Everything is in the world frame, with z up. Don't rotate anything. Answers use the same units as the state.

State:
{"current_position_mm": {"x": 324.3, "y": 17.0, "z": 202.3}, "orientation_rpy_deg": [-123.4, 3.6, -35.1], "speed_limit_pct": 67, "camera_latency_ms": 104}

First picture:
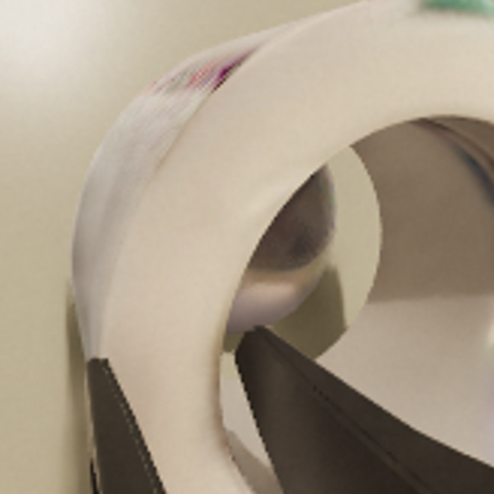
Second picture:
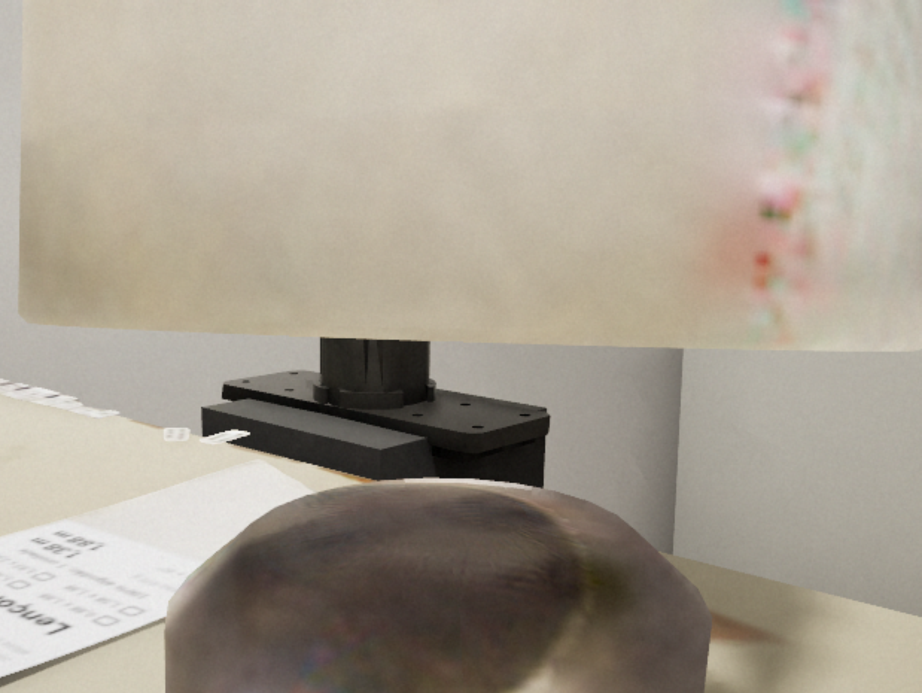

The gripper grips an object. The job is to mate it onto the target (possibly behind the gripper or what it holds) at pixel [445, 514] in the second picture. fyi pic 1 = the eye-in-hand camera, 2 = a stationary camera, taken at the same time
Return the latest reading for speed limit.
67%
